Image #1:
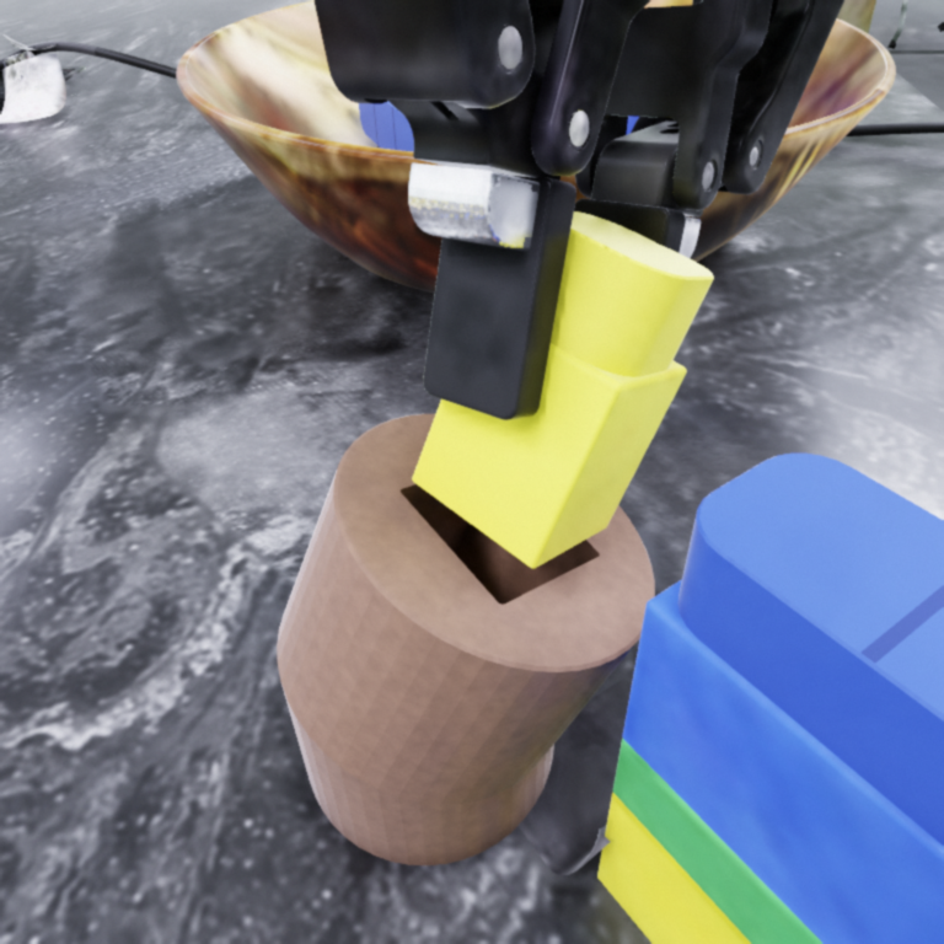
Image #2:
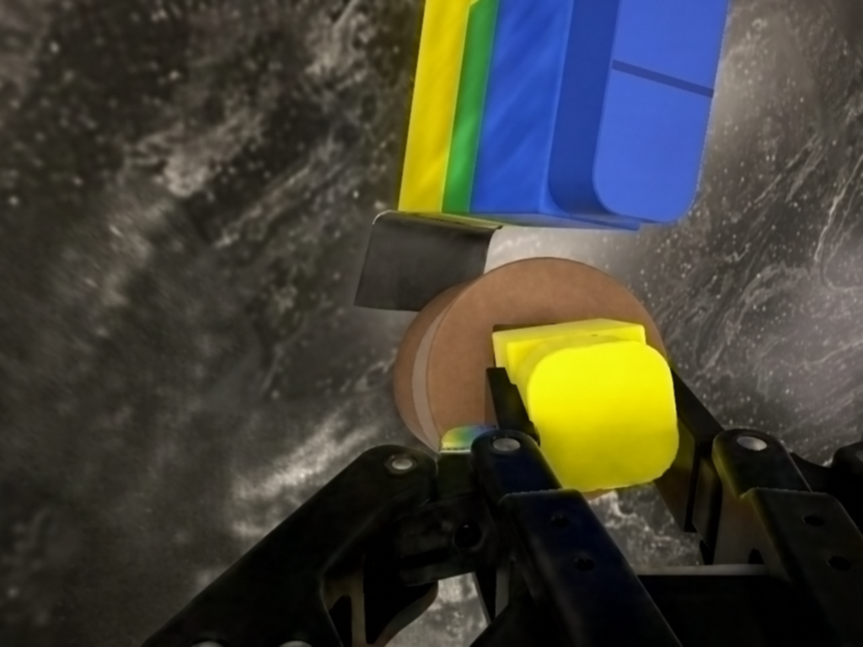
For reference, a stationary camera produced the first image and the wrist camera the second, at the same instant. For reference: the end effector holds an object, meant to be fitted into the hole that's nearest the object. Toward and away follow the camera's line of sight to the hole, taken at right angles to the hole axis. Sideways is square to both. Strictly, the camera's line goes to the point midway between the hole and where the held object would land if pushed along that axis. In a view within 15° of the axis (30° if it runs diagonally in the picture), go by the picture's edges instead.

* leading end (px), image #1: (512, 504)
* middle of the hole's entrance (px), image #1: (502, 523)
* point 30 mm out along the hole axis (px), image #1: (565, 411)
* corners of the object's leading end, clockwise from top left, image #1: (409, 480), (495, 452), (607, 527), (532, 570)
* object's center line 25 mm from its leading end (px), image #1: (560, 397)
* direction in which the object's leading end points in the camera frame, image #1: [-0.34, 0.83, 0.44]
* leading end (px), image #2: (554, 380)
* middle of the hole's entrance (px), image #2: (550, 379)
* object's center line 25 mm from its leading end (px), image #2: (572, 393)
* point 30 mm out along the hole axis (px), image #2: (584, 376)
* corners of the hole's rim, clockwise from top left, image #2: (492, 324), (602, 322), (608, 435), (496, 438)
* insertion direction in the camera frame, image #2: [-0.10, 0.10, 0.99]
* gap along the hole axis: 0.51 cm
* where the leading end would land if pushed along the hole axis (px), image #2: (549, 380)
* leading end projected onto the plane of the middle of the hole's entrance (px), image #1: (502, 521)
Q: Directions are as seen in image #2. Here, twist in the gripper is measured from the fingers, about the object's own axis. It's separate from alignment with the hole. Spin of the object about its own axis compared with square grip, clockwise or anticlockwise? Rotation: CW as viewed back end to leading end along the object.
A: anticlockwise
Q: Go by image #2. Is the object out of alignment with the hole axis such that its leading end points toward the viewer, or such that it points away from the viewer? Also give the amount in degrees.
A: 7° away
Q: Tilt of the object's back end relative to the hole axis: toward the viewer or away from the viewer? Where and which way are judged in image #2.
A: toward
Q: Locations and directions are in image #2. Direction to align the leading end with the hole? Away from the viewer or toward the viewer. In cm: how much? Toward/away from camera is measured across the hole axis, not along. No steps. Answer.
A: 0.03 cm away
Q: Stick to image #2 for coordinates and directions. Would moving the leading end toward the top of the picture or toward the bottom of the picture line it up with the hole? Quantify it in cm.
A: 0.03 cm up
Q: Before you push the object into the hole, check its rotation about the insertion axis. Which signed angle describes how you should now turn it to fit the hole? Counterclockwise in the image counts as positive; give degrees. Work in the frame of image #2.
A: -6°
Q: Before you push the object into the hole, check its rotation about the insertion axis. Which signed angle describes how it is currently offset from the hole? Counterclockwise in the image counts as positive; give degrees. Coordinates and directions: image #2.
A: +6°
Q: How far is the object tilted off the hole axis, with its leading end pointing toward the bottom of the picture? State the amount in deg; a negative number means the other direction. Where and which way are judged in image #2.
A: -8
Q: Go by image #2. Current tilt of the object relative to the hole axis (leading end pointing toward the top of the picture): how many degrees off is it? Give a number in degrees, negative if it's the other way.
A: 8
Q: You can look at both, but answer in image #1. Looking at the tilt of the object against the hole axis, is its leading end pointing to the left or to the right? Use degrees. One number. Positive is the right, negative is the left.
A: 5
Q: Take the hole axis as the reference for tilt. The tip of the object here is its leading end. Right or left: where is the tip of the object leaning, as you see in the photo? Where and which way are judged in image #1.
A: right
